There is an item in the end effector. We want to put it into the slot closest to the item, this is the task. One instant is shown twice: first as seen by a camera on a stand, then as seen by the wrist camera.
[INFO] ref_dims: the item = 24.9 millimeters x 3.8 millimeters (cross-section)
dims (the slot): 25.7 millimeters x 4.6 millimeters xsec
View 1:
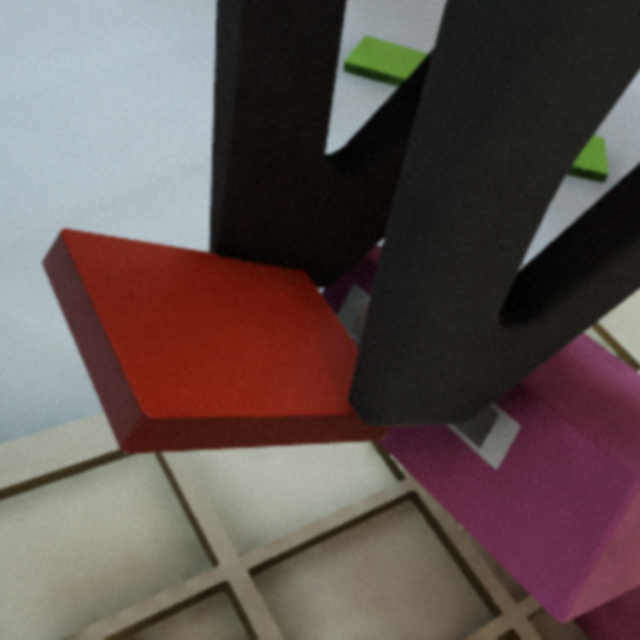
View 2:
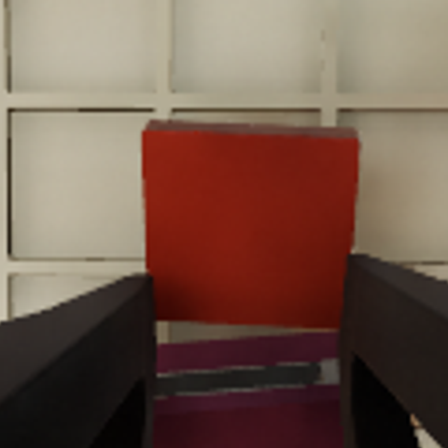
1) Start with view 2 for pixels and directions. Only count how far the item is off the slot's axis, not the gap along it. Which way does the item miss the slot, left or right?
right
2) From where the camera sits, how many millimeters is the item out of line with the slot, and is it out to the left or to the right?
3.4 mm, to the right
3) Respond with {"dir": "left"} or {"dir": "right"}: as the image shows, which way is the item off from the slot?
{"dir": "right"}
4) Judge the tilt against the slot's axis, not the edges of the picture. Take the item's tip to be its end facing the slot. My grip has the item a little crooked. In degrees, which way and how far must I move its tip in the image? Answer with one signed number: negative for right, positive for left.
-3.2°
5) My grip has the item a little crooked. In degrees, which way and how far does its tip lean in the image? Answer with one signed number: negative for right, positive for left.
3.2°
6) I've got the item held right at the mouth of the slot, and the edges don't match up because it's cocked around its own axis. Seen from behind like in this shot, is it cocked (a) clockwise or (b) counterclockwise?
a
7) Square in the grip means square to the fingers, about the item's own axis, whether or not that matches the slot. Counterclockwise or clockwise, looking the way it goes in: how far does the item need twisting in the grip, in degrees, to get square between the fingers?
counterclockwise, 4.1 degrees
